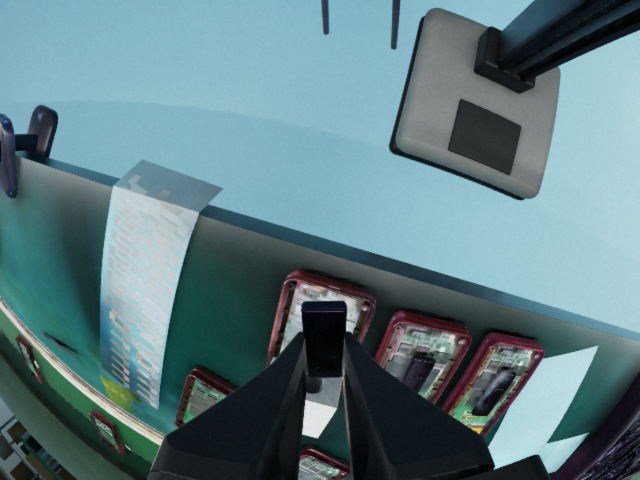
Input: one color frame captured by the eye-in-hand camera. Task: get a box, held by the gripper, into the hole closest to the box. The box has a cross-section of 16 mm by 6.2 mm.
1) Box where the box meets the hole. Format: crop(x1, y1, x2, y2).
crop(260, 300, 410, 450)
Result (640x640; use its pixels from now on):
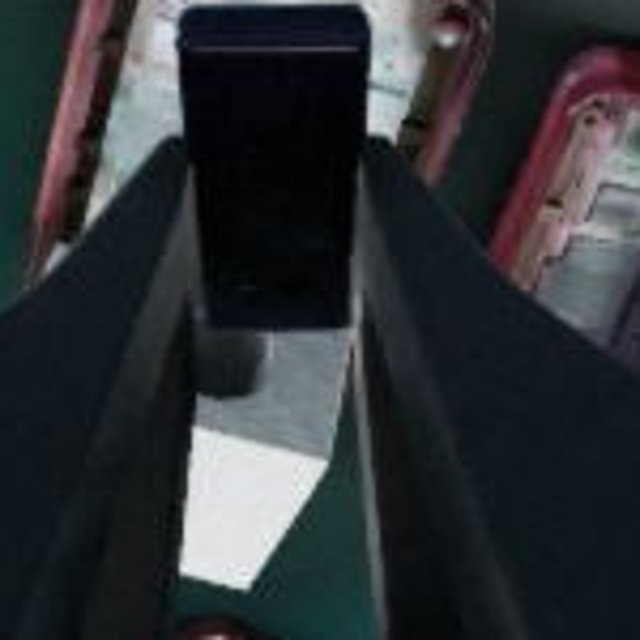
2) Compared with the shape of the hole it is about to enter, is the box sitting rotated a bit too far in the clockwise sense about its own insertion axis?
No
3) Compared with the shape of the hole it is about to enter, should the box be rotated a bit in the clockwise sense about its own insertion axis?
Yes
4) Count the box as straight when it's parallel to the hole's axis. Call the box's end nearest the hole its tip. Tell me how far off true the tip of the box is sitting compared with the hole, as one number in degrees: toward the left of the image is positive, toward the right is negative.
-12°
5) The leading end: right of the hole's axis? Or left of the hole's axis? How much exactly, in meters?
Right, 0.0087 m
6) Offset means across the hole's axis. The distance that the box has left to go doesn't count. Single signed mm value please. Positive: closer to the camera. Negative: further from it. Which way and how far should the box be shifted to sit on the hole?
-1.6
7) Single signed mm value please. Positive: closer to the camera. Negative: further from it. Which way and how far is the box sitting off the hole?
1.6
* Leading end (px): (276, 316)
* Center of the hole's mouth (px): (182, 347)
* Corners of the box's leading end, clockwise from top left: (203, 296), (349, 294), (352, 336), (201, 338)
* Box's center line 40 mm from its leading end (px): (274, 68)
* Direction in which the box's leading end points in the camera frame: [0.02, 0.85, 0.52]
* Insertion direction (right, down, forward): [-0.20, 0.83, 0.51]
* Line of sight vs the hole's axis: 31 deg
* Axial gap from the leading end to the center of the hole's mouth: 0.0159 m
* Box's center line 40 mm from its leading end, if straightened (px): (376, 76)
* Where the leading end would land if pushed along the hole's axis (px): (248, 383)
